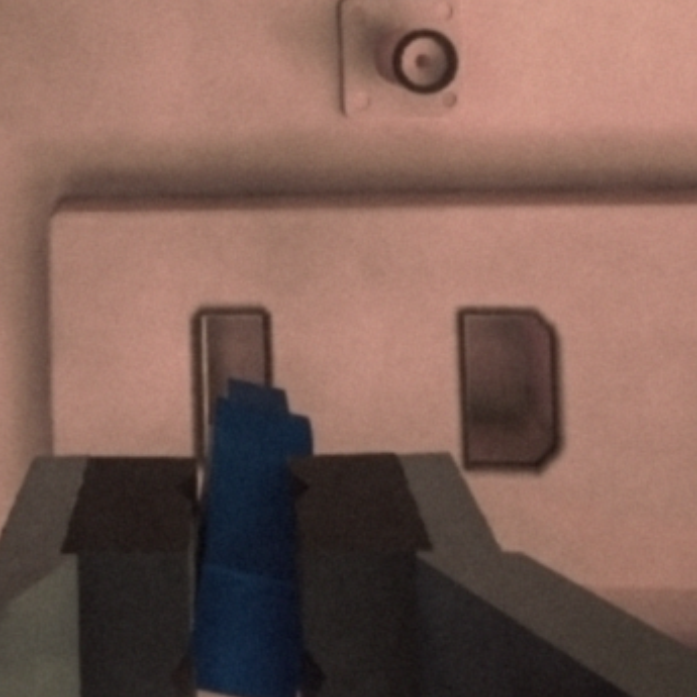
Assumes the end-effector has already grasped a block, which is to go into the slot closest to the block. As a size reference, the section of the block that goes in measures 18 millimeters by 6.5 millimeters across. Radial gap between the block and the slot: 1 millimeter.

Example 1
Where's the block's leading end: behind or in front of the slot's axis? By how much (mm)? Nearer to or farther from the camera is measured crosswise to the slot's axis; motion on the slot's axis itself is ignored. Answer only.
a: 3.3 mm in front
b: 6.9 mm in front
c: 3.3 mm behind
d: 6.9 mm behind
a

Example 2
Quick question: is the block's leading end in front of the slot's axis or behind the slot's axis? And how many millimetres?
In front, 3.3 mm

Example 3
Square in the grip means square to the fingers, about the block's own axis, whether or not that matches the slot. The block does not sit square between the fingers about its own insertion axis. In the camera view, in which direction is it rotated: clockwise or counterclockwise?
Clockwise

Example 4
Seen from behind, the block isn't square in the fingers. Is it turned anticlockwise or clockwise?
clockwise

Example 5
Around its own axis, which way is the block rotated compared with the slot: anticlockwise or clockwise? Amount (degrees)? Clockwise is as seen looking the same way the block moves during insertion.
Clockwise, 11°

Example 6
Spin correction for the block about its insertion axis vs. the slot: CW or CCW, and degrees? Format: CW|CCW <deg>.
CCW 11

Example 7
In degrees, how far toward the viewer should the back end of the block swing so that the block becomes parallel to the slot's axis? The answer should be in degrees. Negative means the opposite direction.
-1

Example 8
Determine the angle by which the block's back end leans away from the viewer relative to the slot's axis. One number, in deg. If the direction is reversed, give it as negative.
-1

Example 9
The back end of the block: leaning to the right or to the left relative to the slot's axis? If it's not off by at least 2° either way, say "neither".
neither

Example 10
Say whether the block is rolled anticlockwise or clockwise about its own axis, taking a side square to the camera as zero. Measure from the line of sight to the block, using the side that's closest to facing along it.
Clockwise

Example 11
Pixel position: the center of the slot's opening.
x=233, y=389

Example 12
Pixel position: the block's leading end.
x=243, y=466

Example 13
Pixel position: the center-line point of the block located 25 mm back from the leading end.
x=250, y=627

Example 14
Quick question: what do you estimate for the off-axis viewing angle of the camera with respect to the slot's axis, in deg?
23°

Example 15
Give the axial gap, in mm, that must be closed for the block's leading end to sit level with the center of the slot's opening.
26.4 mm

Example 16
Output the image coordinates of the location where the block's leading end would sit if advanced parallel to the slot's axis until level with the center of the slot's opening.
x=244, y=366

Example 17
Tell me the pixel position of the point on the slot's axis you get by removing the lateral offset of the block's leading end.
x=230, y=496
